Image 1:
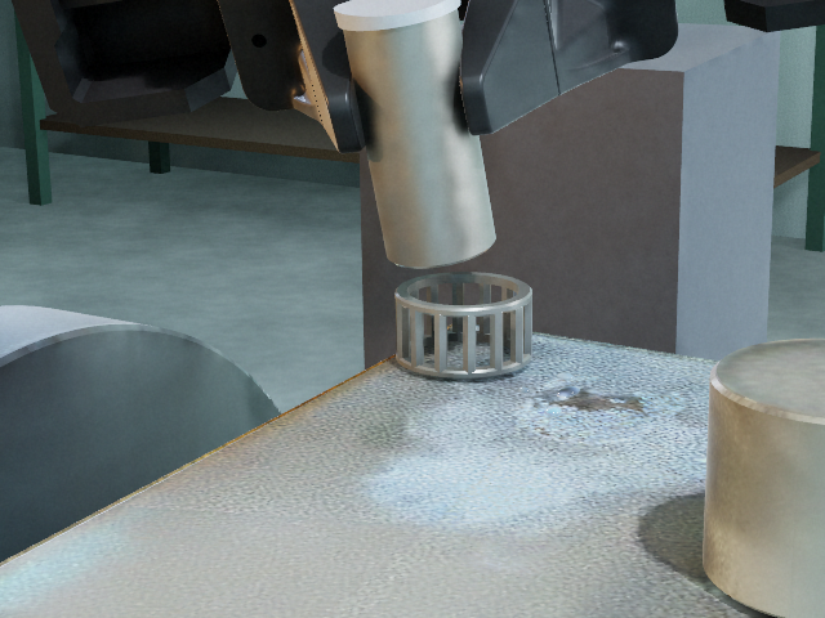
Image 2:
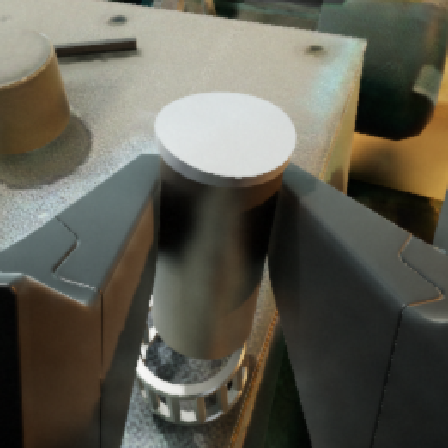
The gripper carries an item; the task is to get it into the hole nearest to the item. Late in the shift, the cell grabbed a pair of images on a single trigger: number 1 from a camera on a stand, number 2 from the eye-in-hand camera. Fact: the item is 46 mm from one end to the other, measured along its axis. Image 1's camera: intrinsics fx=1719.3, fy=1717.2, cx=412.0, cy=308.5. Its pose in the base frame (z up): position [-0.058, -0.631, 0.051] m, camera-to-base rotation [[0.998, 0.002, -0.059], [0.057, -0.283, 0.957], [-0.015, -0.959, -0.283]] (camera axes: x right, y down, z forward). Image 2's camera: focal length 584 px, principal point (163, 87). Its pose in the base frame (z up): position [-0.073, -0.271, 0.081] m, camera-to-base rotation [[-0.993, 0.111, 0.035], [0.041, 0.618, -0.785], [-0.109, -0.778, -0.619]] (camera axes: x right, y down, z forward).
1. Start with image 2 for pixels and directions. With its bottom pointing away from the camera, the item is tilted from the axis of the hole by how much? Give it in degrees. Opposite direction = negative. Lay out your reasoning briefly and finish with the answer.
Bottom at (202, 314)
30 mm back along its center line: (215, 202)
If it were straight, that would be at (189, 216)
The difference has a component of 12.4 px away from the camera
At about 4.74 px/mm, that's 12.4 / 4.74 = 2.6 mm
Its tail end leans asin(2.6 / 30) = 5° that way, so its bottom points towards the camera
Answer: -5
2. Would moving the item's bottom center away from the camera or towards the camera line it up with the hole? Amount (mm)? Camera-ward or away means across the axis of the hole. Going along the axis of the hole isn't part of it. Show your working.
Image 2: bottom at (202, 314), hole at (185, 334)
Image 1: bottom at (441, 248), hole at (463, 289)
Let g be the gap along the axis, d the offset away from image 2's camera, and s the offset to the right in image 2
s ≈ 3.9 mm
In image 2 it looks 3.0 mm out along the axis: 0.48 g + 0.88 d - 0.03 s = 3.0
In image 1 it looks 7.3 mm out along the axis: 0.96 g - 0.27 d - 0.01 s = 7.3
Solving: g = 7.5 mm, d = -0.5 mm
Answer: 0.5 mm away
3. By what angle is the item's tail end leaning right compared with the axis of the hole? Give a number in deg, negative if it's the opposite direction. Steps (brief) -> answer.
Bottom at (202, 314)
30 mm back along its center line: (215, 202)
If it were straight, that would be at (189, 216)
The difference has a component of 28.6 px right
At about 6.0 px/mm, that's 28.6 / 6.0 = 4.8 mm
Its tail end leans asin(4.8 / 30) = 9° that way, so its bottom points left
Answer: 9
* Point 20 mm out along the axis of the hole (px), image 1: (462, 180)
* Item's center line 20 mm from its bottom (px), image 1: (422, 142)
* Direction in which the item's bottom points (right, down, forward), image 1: [0.17, 0.92, 0.36]
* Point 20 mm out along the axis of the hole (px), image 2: (176, 278)
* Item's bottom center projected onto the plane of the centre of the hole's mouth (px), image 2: (204, 334)
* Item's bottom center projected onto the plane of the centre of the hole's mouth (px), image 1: (442, 289)
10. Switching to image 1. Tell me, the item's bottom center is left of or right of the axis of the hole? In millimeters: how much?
3.9 mm left
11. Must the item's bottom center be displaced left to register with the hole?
No
